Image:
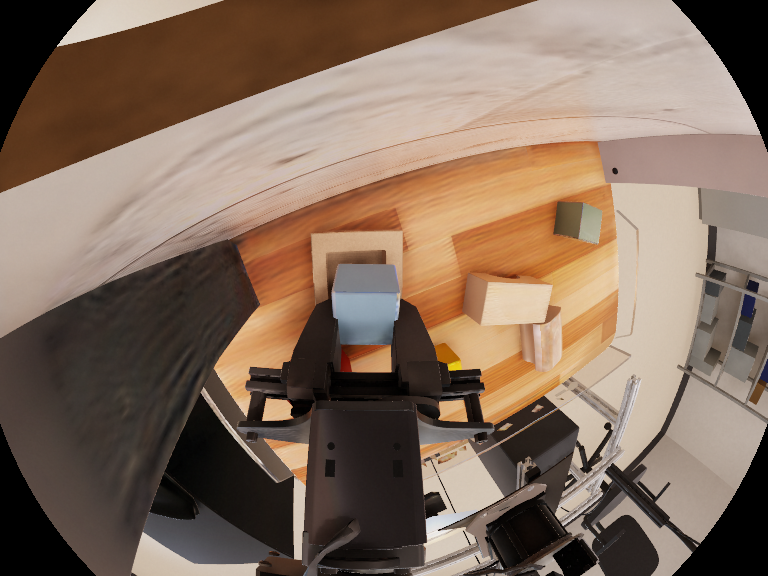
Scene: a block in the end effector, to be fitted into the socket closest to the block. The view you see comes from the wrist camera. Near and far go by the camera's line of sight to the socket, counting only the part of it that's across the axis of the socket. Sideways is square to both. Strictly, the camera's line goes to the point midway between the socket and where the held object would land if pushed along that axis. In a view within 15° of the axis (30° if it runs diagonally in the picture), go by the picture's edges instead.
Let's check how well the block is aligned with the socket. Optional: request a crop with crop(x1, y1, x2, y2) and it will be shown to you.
crop(300, 230, 440, 370)
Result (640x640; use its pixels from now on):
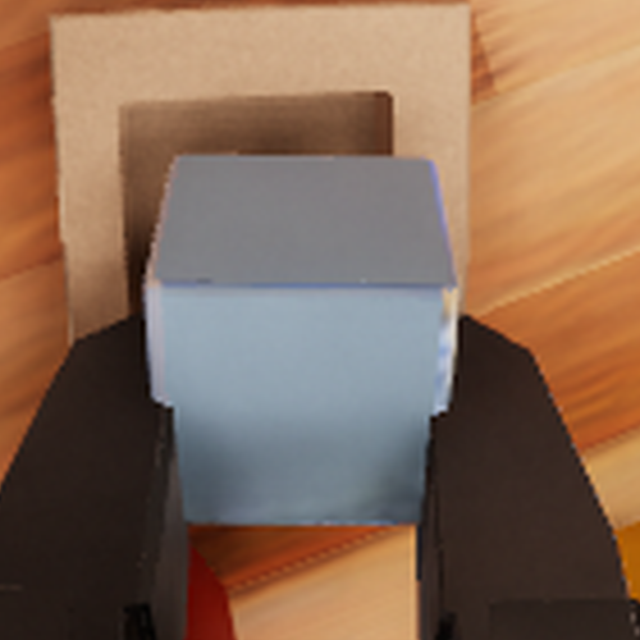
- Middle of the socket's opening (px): (260, 230)
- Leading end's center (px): (303, 266)
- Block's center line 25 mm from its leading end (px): (301, 390)
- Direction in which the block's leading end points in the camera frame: [-0.05, -0.50, 0.87]
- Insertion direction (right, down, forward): [-0.21, -0.26, 0.94]
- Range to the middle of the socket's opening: 16.4 cm
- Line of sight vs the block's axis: 29.9 deg
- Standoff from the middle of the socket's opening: 15 mm
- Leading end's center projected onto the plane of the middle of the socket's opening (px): (285, 236)
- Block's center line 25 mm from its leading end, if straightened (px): (340, 333)
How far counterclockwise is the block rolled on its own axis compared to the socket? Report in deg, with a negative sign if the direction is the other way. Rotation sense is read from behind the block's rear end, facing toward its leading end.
-0.9
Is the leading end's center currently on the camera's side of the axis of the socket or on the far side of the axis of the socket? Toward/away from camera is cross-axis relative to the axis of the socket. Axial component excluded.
Far side
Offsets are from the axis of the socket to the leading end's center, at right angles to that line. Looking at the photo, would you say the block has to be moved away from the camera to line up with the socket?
No
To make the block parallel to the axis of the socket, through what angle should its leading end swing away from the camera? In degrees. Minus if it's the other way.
+9.4
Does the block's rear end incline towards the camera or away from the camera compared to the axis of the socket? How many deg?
Away, 9.4 deg
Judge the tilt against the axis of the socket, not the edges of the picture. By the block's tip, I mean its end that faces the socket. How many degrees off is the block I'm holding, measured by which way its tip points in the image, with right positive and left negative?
14.1°
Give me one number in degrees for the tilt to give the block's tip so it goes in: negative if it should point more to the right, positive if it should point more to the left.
+14.1°
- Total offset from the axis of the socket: 3 mm
